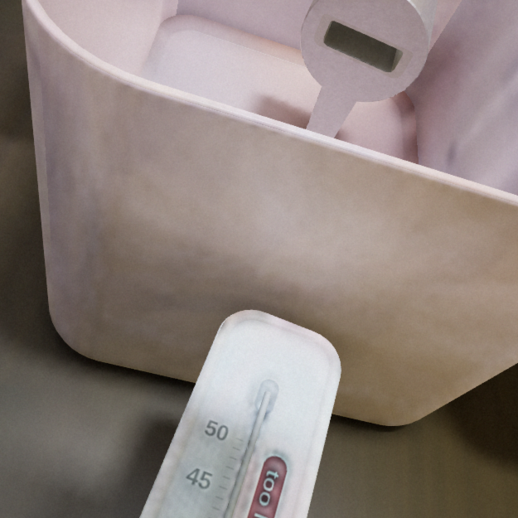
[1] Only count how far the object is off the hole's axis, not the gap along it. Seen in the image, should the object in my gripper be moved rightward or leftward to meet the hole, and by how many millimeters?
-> Leftward, 3.8 mm

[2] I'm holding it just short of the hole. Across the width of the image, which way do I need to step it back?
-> To the left.

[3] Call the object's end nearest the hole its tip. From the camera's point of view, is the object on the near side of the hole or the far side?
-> The near side.

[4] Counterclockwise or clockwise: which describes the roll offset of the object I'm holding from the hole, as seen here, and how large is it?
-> Counterclockwise, 3°.

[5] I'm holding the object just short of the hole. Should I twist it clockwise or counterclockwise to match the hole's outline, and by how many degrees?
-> Clockwise, 3 degrees.

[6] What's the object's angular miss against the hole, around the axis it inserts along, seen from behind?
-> 3 degrees counterclockwise
